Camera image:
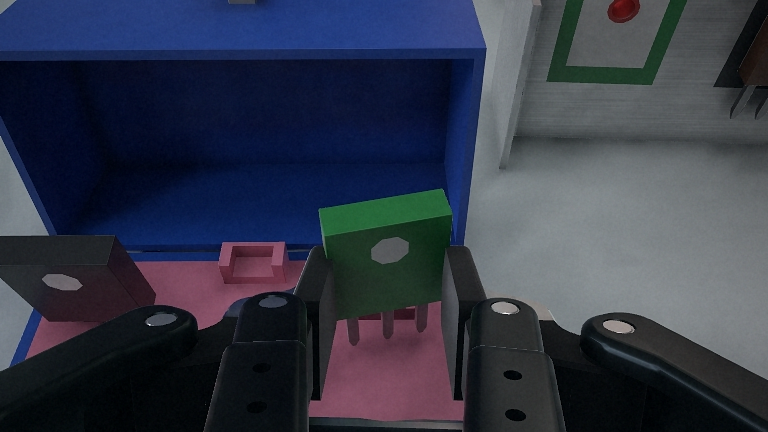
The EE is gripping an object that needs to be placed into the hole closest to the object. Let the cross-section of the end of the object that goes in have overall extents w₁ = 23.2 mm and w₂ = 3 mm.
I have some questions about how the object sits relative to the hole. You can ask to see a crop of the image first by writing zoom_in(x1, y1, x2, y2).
zoom_in(260, 132, 560, 432)
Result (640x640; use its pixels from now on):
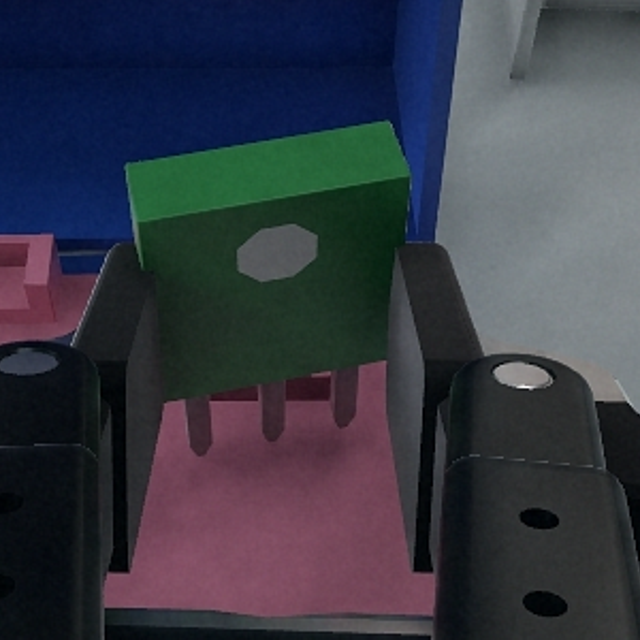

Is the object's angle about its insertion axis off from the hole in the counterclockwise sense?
Yes.

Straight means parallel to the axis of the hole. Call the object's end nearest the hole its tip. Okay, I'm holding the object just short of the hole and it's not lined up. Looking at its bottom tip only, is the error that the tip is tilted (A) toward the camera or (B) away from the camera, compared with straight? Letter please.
A

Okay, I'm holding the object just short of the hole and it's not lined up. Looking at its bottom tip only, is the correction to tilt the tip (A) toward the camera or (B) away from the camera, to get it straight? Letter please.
B

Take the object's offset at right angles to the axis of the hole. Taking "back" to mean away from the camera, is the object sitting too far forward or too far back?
too far forward

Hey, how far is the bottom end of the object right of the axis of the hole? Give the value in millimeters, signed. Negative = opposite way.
+0.2

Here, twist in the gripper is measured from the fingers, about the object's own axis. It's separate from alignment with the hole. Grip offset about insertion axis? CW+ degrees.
-14°

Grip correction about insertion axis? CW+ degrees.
+14°

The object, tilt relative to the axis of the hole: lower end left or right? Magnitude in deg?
Right, 1°

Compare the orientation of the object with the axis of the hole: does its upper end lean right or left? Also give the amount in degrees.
Left, 1°
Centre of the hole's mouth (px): (270, 388)
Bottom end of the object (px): (272, 438)
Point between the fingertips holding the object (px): (276, 317)
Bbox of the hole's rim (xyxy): [185, 375, 356, 401]
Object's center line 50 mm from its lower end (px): (268, 193)
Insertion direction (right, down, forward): [0.00, 0.64, 0.77]
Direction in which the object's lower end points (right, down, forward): [0.01, 0.69, 0.73]
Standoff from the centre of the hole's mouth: 2.7 mm
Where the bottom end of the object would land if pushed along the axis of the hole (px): (272, 448)
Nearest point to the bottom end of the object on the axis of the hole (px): (271, 379)
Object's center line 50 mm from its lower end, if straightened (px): (274, 214)
